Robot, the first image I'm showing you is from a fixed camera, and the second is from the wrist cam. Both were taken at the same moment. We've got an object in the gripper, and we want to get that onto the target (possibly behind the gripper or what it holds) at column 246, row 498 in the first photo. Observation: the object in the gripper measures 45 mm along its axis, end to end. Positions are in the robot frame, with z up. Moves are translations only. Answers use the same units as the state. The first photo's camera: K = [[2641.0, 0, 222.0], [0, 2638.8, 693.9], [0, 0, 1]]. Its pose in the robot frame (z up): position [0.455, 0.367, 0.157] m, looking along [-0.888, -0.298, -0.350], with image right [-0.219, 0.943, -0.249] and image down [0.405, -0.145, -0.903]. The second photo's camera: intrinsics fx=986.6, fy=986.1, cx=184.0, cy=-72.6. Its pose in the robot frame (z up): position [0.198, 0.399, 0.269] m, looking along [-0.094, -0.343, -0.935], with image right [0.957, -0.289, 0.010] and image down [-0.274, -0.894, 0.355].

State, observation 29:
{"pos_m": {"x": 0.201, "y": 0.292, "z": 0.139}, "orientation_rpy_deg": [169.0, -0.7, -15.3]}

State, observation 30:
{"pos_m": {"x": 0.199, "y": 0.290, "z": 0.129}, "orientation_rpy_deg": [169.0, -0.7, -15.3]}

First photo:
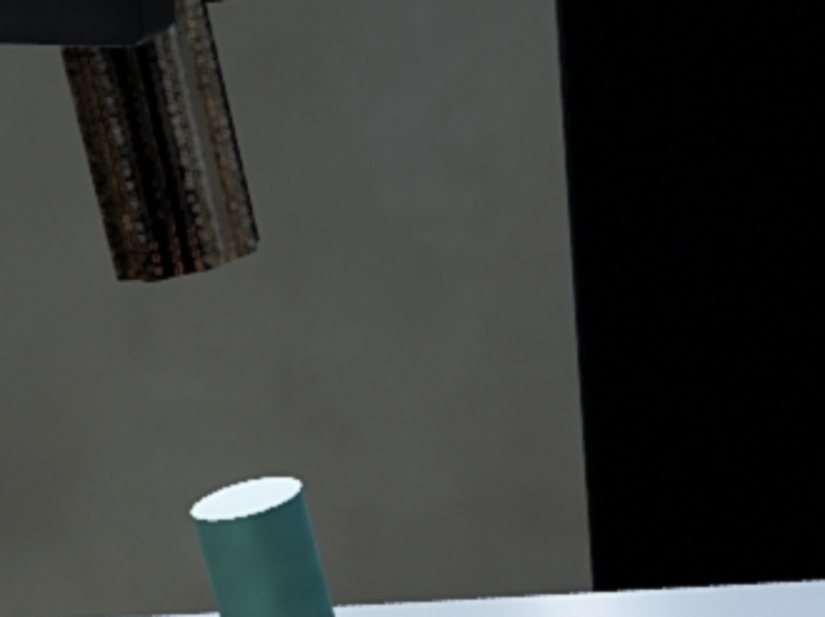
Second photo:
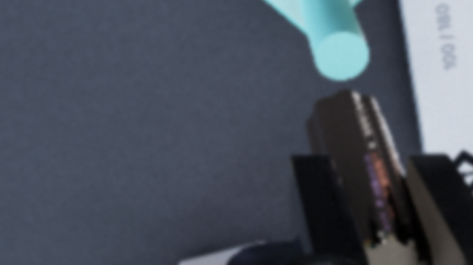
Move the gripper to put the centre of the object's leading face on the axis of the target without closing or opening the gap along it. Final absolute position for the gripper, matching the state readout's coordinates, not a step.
{"x": 0.203, "y": 0.290, "z": 0.129}
